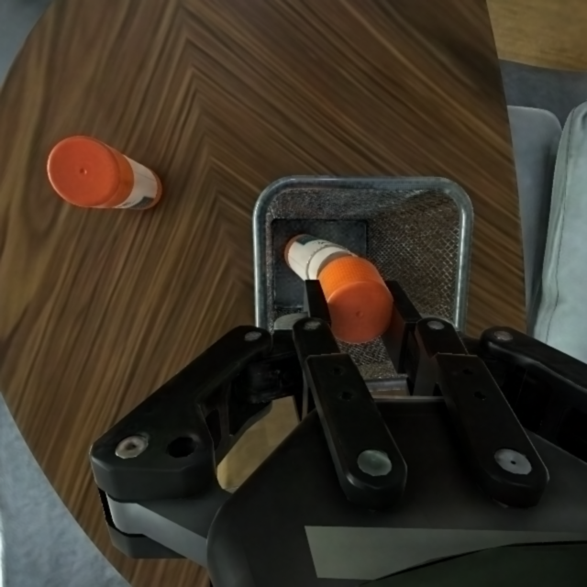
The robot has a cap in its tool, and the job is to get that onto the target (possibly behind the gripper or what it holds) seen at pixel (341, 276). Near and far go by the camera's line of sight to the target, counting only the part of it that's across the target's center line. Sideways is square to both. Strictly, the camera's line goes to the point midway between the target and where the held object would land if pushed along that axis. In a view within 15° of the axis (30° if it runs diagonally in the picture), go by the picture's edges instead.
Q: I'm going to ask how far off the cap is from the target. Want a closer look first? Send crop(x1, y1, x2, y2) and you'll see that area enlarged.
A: crop(280, 210, 410, 340)
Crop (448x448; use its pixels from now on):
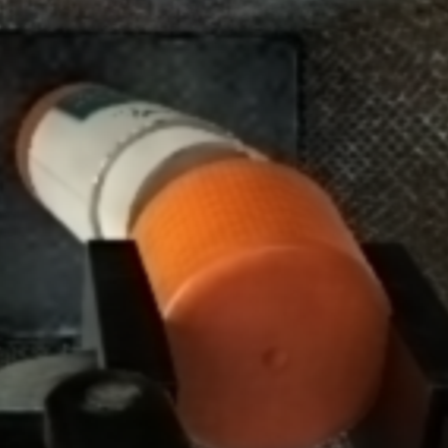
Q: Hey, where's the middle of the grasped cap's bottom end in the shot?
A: (235, 262)
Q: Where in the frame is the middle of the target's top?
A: (213, 229)
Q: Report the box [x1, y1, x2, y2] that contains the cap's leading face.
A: [124, 157, 346, 360]
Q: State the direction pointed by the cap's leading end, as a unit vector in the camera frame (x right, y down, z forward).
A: [-0.05, -0.44, 0.90]
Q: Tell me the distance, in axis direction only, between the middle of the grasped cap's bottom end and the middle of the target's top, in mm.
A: 15.6 mm
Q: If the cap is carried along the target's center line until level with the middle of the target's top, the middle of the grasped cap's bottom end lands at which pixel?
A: (202, 241)
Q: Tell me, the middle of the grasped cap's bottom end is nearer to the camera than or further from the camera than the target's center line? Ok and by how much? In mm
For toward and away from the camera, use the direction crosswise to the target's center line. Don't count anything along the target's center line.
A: nearer, 0.5 mm
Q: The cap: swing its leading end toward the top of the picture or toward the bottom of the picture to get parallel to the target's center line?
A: down
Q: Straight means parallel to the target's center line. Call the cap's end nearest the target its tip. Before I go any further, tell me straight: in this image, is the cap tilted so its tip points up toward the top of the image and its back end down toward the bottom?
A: Yes
